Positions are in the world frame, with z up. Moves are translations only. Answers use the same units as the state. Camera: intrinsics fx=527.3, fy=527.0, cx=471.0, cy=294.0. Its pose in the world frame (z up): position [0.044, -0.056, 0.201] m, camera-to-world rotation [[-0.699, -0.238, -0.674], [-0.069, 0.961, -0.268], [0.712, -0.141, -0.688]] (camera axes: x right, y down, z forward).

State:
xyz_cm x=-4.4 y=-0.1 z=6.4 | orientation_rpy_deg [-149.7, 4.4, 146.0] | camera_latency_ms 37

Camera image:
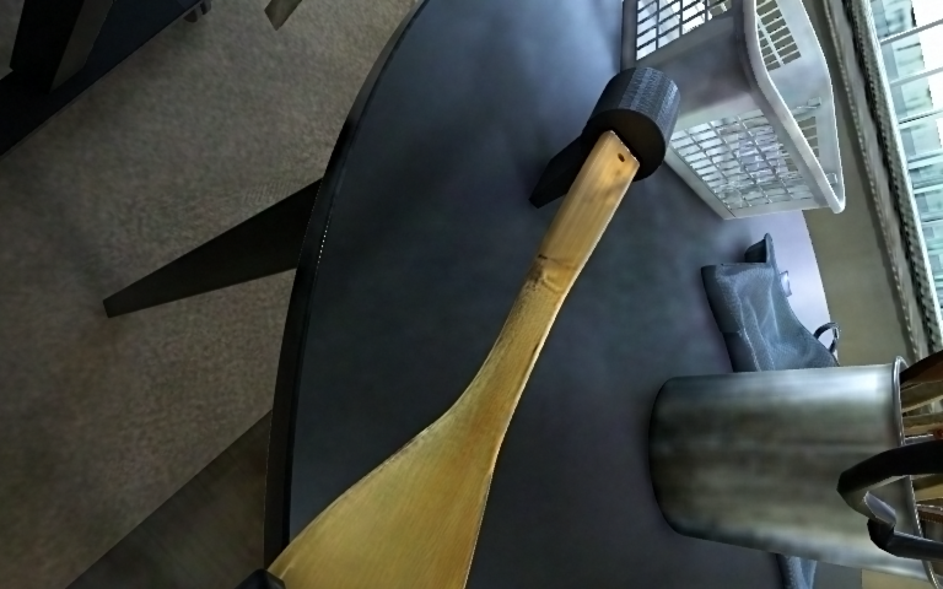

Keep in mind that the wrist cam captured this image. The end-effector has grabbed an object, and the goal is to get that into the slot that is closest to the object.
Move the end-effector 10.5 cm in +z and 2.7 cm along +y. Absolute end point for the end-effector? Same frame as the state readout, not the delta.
x=-4.4 y=2.6 z=16.9
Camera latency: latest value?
37 ms
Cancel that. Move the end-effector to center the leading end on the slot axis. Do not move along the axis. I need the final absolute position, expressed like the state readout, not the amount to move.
x=-4.4 y=-0.1 z=6.4
